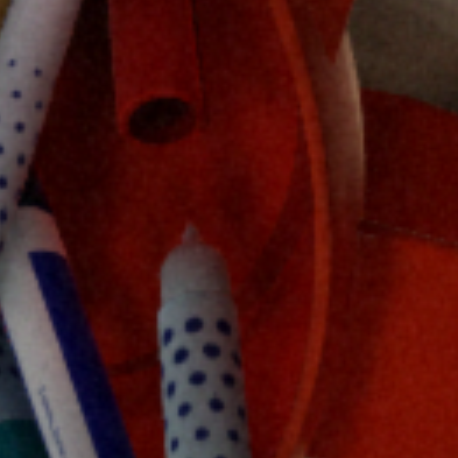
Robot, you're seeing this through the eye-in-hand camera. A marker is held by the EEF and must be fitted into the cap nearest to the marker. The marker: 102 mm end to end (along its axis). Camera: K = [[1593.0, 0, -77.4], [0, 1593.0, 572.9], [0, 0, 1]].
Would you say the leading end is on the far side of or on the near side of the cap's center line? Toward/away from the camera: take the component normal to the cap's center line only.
Far side

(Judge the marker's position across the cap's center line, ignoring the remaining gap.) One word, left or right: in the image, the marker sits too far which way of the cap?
right

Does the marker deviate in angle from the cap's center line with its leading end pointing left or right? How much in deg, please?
1.2° right
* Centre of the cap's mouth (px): x=162, y=121
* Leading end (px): x=190, y=223
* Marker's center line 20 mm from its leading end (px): x=200, y=347
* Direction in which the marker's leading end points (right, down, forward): [0.02, -0.88, 0.48]
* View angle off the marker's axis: 49.3°
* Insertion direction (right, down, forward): [-0.01, -0.90, 0.43]

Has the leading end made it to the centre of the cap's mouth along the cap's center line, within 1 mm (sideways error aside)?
No
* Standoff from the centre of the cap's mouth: 15.5 mm
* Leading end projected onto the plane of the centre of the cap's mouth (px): x=180, y=131
